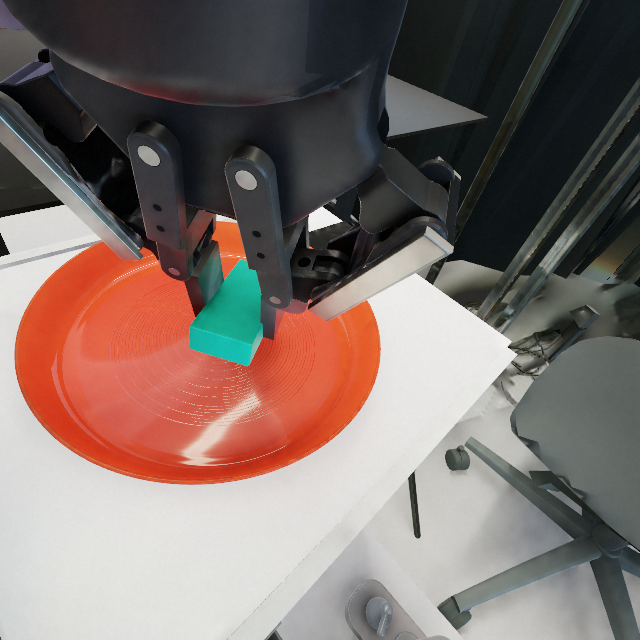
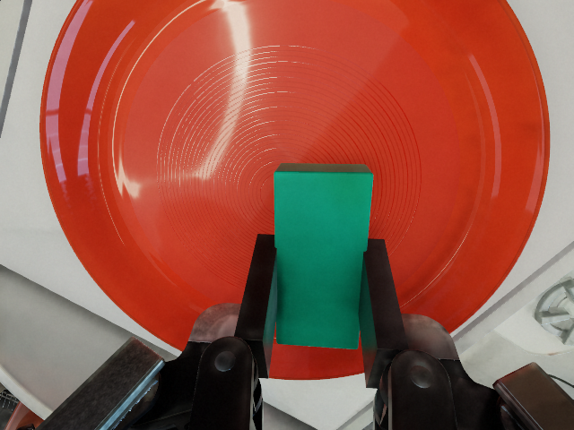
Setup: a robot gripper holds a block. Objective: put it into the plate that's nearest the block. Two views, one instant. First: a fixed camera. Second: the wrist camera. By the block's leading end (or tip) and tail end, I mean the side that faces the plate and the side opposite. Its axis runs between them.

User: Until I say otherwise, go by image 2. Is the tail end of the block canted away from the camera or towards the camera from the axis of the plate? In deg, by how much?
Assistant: 4.6 degrees towards

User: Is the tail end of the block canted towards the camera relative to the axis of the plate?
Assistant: Yes

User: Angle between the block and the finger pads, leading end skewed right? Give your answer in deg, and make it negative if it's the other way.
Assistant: 0.2

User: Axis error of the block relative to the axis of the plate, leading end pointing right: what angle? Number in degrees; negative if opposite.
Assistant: 1.3

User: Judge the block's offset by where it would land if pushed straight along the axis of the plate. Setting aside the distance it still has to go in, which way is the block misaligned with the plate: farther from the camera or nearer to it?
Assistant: Farther
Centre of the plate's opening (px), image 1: [219, 315]
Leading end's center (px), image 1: [242, 318]
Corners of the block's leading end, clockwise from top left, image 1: [238, 279], [284, 293], [248, 367], [188, 349]
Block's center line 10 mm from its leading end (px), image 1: [244, 303]
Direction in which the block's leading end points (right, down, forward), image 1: [-0.21, 0.75, 0.63]
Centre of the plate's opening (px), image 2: [278, 211]
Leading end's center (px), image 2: [319, 248]
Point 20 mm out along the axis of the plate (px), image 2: [271, 235]
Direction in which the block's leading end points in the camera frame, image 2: [0.10, -0.33, 0.94]
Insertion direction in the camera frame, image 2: [0.08, -0.40, 0.91]
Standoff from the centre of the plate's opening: 13 mm
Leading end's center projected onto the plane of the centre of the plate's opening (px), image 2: [319, 232]
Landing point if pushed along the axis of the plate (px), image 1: [241, 334]

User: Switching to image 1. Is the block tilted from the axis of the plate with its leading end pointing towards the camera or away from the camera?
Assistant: Towards
